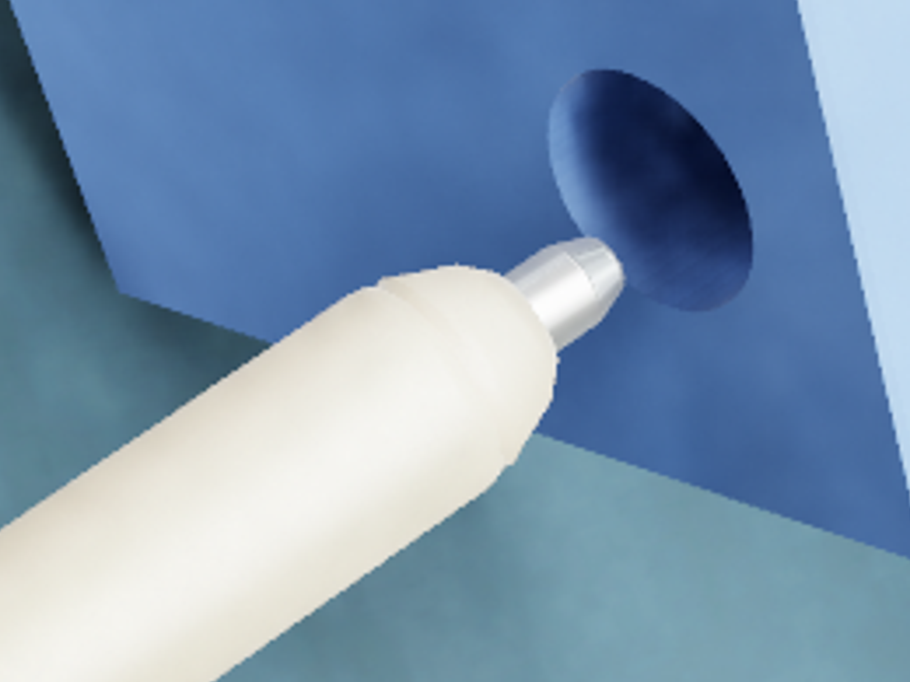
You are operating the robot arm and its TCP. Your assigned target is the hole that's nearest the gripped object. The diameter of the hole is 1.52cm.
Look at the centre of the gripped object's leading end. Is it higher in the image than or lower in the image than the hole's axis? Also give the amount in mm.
1.9 mm lower

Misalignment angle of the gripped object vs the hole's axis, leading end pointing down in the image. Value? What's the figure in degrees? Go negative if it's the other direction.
-1

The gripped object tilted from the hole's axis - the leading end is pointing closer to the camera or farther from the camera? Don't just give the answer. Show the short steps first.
If it were straight, the gripped object would be seen about 56° from end-on
It's seen about 69° from end-on
Its rear end leans 69 - 56 = 13° farther from the camera, so its leading end points closer to the camera
Final answer: Closer

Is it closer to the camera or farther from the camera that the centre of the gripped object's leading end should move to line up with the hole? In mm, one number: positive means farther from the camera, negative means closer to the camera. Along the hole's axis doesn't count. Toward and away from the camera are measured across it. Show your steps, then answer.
Leading end at (608, 259), hole at (646, 192)
Gap along the axis ≈ 4.7 mm
Pushed straight in, it lands at (668, 219)
Its miss has a component of 2.0 px closer to the camera
Scale that way ≈ 10.56 px/mm
Offset = 2.0 / 10.56 = 0.2 mm
Final answer: 0.2

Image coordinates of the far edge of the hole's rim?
(583, 235)

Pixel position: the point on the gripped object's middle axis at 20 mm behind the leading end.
(316, 460)

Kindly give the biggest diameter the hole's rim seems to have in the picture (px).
274

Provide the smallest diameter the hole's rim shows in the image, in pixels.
161

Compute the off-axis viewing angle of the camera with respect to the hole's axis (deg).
55

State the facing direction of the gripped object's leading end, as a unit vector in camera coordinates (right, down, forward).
[0.82, -0.54, 0.19]

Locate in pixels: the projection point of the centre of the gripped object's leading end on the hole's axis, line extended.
(586, 232)

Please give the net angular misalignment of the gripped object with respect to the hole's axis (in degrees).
12
